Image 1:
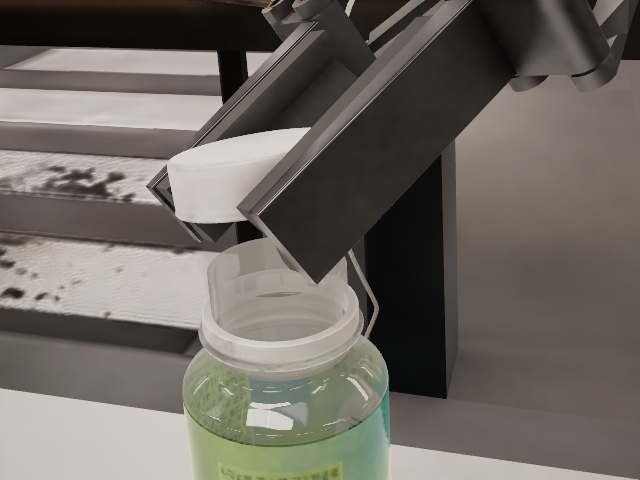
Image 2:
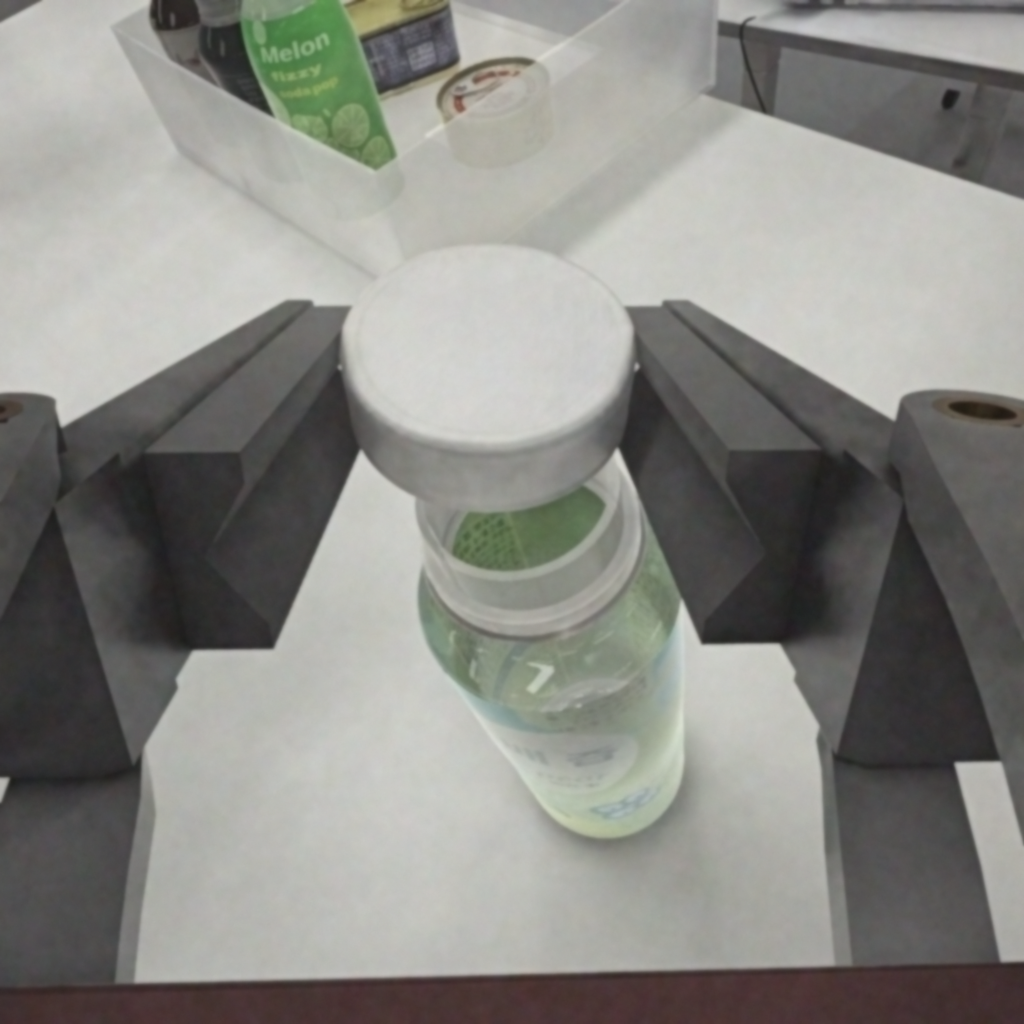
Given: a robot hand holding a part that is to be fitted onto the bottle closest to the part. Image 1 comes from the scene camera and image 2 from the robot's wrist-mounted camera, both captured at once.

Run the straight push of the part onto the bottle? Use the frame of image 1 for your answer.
No. Swing the part's upper end 6° right and 10° towards the camera, pivoting on its leading end. Shift the part 2.5 mm right and 1.5 mm away from the camera. Then push it straight on.
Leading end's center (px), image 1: (261, 197)
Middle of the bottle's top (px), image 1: (277, 266)
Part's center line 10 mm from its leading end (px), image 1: (253, 156)
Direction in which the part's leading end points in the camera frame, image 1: [0.16, 0.95, 0.27]
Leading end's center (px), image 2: (489, 398)
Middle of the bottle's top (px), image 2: (515, 487)
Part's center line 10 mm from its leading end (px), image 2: (488, 348)
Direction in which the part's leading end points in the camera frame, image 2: [-0.01, 0.55, 0.83]
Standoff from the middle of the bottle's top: 19.1 mm
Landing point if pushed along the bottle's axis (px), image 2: (513, 473)
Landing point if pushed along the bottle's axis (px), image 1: (266, 269)

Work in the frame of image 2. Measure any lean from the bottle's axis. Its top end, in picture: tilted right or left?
right

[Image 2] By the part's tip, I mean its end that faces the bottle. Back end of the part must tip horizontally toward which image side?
Left
